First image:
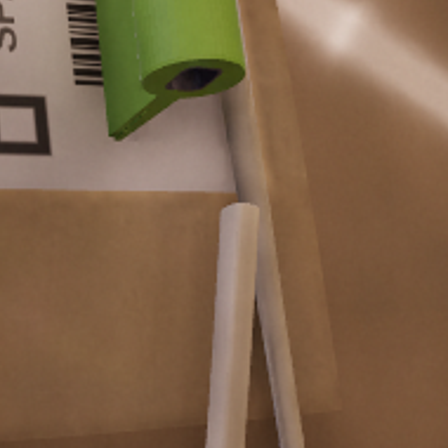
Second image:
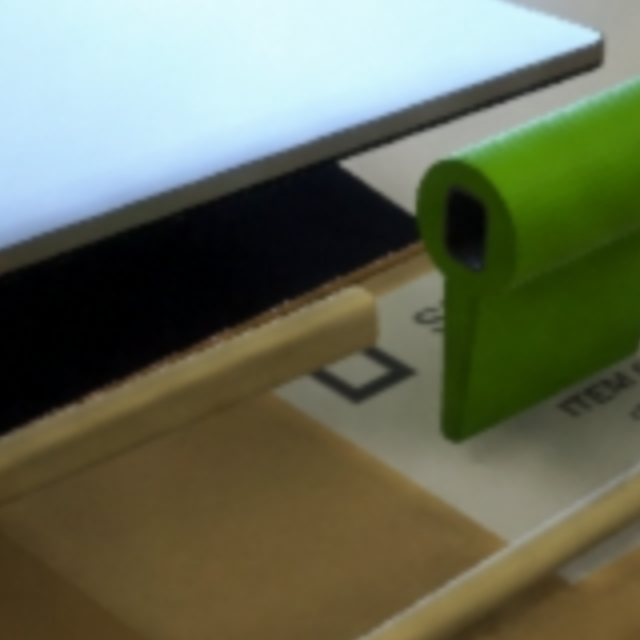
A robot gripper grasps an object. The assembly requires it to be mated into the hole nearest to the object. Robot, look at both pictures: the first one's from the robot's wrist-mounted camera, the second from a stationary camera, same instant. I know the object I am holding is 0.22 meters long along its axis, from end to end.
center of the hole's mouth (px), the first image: (193, 79)
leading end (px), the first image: (240, 207)
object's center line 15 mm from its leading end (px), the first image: (233, 324)
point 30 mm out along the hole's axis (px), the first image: (222, 308)
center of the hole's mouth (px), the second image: (465, 228)
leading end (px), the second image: (368, 314)
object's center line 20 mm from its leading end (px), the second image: (176, 395)
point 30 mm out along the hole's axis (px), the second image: (223, 335)
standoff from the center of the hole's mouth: 17.0 mm
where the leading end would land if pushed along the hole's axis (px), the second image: (500, 254)
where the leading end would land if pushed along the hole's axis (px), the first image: (223, 83)
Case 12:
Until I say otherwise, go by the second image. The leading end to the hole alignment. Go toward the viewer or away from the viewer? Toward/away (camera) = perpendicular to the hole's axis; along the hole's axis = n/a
away
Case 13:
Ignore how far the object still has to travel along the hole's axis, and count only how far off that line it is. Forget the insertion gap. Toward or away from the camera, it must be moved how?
Away from the camera
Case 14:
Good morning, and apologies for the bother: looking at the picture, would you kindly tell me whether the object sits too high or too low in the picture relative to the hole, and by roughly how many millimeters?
Too low, by 3.5 mm
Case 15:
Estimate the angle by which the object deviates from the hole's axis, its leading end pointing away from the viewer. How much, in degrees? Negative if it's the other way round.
-10
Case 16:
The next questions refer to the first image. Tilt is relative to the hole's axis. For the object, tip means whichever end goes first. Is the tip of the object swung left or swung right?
It's swung right.
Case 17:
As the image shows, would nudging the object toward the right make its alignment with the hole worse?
Yes
